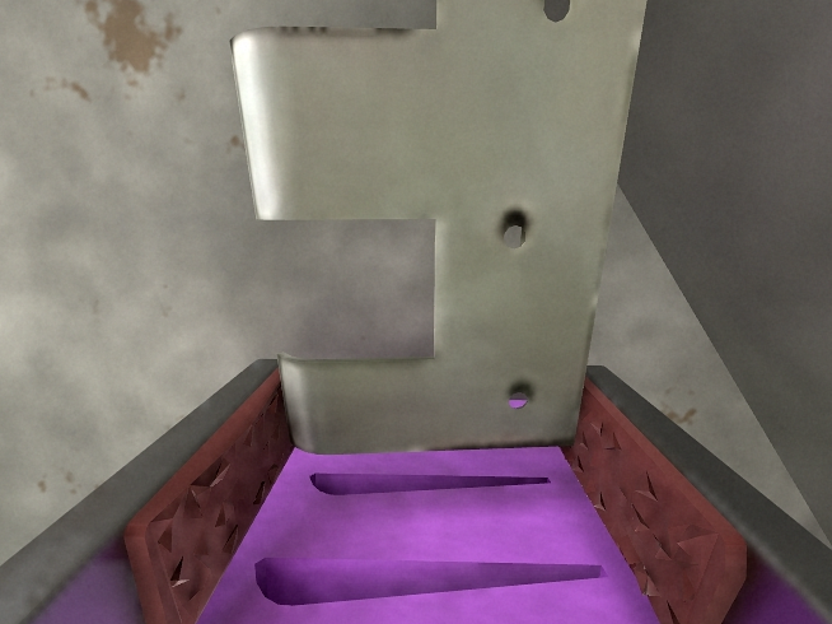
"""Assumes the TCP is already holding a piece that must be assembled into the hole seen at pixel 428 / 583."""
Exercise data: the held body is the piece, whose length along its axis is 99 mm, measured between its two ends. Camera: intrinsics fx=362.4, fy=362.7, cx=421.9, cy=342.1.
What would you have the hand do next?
Tilt the piece's back end 11 degrees away from the camera, pivoting on its leading end. Shift the piece 12.6 mm towards the camera. Then slide it straight in.
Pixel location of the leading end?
[430, 448]
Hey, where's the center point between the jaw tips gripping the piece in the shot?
[429, 403]
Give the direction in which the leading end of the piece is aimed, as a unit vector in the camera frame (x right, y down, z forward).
[0.00, 0.94, 0.34]
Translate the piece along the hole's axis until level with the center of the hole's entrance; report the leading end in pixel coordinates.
[429, 528]
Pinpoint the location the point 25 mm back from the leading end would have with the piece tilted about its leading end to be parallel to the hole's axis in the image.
[432, 307]
